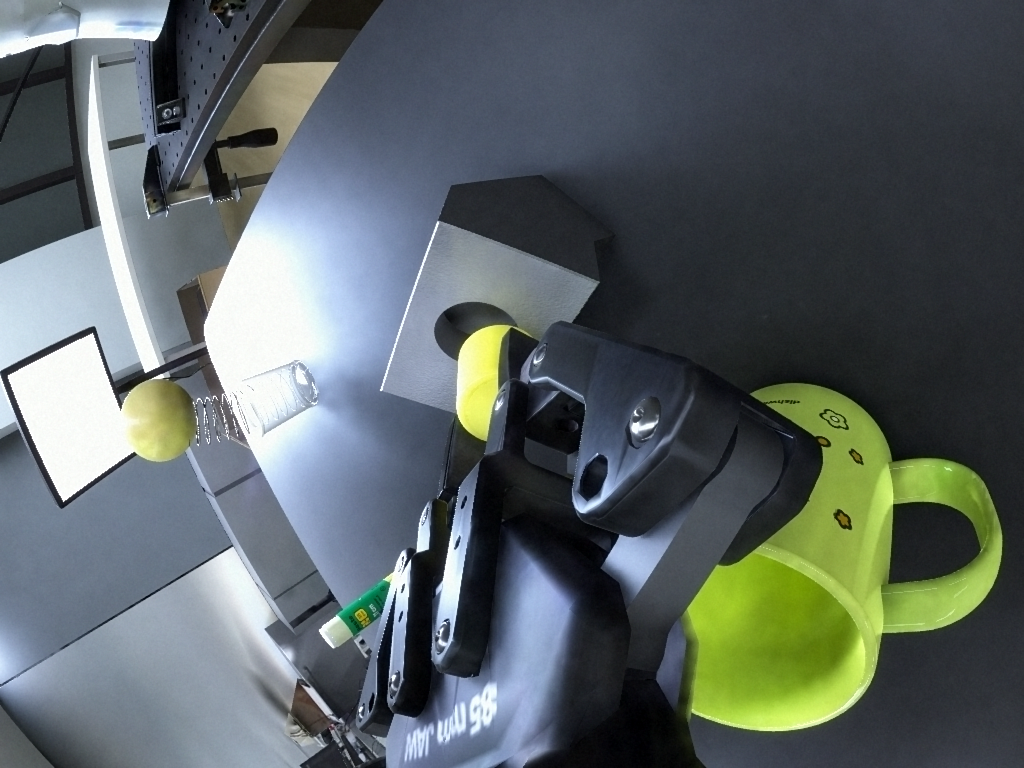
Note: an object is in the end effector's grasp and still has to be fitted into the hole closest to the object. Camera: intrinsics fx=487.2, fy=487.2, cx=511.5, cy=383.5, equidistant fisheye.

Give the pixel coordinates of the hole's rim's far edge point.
(473, 365)
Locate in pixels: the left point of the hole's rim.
(434, 330)
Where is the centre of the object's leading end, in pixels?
(500, 361)
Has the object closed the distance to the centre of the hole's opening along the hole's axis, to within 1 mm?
no
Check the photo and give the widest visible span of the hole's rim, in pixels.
86 px
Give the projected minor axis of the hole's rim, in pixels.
63 px
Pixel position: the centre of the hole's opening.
(476, 335)
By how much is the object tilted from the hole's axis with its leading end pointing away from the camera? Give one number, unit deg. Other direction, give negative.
+14
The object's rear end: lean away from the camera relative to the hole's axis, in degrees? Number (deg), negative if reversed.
-14
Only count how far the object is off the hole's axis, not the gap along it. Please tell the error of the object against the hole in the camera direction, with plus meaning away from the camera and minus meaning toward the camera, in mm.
+4.0 mm
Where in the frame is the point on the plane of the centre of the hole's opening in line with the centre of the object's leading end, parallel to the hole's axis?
(501, 346)
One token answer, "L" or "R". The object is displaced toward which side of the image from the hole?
R
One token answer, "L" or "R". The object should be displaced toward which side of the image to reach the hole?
L
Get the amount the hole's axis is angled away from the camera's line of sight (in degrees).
43 degrees
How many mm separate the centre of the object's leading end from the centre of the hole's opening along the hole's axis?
8.0 mm
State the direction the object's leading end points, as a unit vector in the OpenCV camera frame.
[-0.06, -0.57, 0.82]
